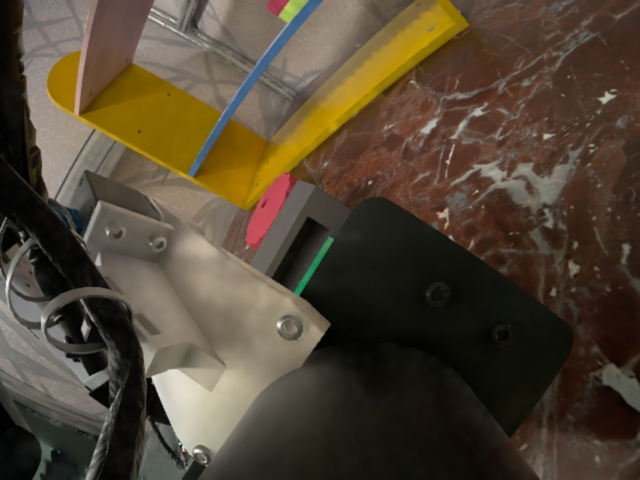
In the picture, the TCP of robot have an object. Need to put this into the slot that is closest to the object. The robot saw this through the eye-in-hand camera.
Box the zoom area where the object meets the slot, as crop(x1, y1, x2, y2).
crop(220, 170, 410, 360)
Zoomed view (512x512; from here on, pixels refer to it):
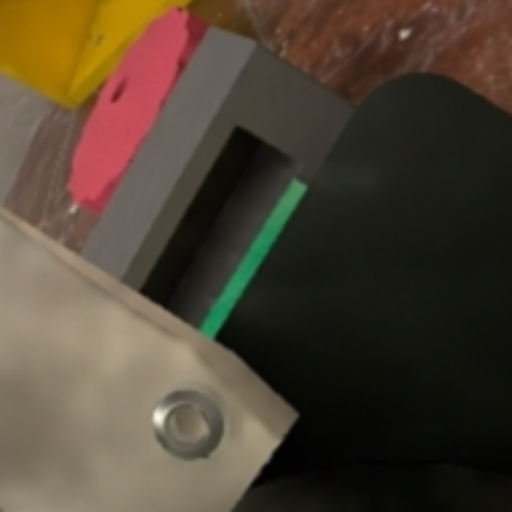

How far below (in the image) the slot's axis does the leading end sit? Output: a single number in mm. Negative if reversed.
11.7

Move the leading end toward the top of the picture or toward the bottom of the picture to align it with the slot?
Up

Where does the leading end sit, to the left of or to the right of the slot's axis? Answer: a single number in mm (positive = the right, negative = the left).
13.0

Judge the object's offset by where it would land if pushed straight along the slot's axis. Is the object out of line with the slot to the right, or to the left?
right

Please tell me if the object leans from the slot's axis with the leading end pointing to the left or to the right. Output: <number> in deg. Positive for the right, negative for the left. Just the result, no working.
7

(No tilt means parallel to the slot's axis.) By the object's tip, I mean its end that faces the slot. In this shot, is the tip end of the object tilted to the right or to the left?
It's tilted to the right.

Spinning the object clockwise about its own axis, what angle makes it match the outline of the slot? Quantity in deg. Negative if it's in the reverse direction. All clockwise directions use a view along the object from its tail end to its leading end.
-1

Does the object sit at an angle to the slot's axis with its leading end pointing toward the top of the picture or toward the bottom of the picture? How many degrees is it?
Down, 5°

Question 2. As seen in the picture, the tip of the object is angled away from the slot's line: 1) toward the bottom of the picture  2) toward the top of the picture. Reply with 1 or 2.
1

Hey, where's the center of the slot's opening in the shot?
(208, 252)

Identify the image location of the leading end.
(260, 293)

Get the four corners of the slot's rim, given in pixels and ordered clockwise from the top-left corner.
(235, 123), (306, 164), (184, 369), (111, 339)

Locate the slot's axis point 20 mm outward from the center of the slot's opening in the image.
(231, 277)

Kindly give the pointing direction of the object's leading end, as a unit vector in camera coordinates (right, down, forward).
[-0.26, -0.22, 0.94]

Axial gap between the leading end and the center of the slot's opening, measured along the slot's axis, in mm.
8.5 mm

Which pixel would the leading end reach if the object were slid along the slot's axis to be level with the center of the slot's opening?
(250, 282)

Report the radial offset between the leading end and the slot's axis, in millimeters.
17.5 mm
